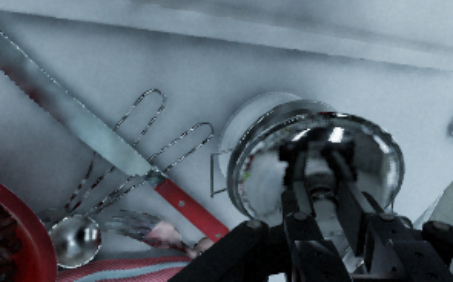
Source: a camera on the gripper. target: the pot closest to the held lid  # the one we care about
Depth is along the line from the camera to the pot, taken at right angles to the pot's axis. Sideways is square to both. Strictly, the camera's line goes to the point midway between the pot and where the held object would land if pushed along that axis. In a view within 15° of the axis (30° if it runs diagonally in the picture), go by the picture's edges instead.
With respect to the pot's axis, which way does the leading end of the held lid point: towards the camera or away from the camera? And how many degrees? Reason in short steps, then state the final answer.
Leading end at (317, 184)
10 mm back along its center line: (319, 196)
If it were straight, that would be at (327, 193)
The difference has a component of 2.2 px towards the camera
At about 1.13 px/mm, that's 2.2 / 1.13 = 1.9 mm
Its back end leans asin(1.9 / 10) = 11° that way, so its leading end points away from the camera
So: 11° away
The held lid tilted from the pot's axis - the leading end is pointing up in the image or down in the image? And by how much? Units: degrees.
24° up
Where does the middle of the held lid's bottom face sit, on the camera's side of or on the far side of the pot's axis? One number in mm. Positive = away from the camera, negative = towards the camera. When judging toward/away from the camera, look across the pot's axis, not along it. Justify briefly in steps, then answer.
Leading end at (317, 184), pot at (292, 166)
Gap along the axis ≈ 45.8 mm
Pushed straight on, it lands at (278, 147)
Its miss has a component of 23.7 px towards the camera
Scale that way ≈ 1.05 px/mm
Offset = 23.7 / 1.05 = 22.6 mm
So: -22.6
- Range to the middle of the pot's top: 23.1 cm
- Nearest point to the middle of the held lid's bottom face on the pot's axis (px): (330, 204)
